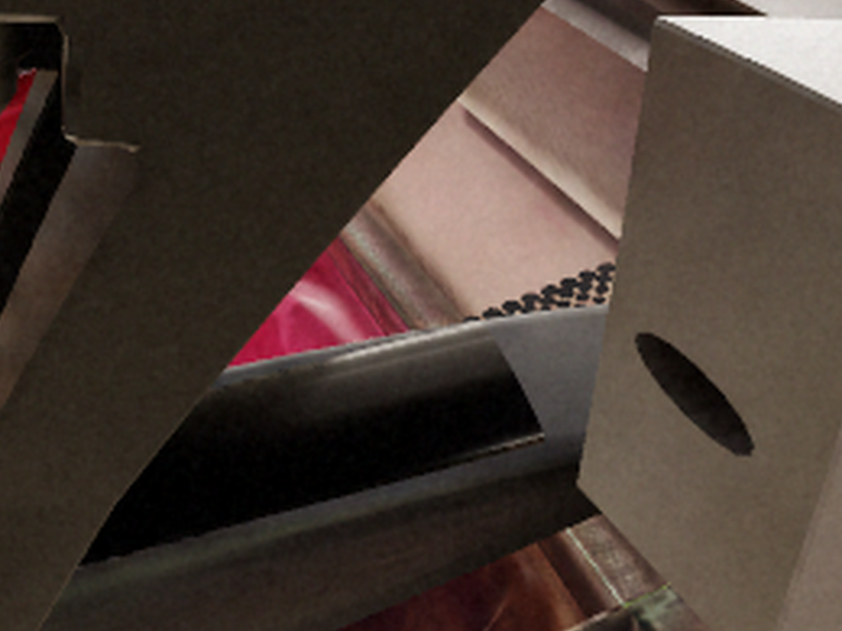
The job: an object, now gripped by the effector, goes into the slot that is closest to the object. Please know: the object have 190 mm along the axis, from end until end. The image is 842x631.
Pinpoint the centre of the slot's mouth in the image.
(691, 391)
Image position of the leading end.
(509, 377)
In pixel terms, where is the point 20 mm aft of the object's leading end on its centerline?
(268, 440)
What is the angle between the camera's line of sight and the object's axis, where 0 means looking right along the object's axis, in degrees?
77 deg
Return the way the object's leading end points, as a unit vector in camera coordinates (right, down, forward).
[0.96, -0.25, 0.14]
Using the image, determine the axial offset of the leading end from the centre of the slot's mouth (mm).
20.1 mm
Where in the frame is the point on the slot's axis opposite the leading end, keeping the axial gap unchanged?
(500, 432)
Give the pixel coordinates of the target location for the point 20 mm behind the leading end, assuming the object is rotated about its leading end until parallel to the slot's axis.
(274, 423)
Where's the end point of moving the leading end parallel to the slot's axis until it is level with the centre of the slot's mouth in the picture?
(705, 341)
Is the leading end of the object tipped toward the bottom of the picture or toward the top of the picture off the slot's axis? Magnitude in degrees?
up, 3 deg
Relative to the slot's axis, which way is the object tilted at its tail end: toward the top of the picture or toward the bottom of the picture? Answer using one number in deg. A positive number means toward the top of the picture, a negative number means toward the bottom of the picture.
-3
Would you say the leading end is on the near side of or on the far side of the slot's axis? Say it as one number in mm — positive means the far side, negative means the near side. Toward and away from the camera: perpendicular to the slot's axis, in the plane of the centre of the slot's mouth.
-3.5
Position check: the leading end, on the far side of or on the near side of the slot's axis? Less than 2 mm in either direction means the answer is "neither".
near side
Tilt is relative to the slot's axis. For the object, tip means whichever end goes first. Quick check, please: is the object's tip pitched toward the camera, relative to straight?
Yes
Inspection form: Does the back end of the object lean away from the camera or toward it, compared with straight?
The back end leans 15° away from the camera.
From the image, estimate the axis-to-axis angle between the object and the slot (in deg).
16 deg
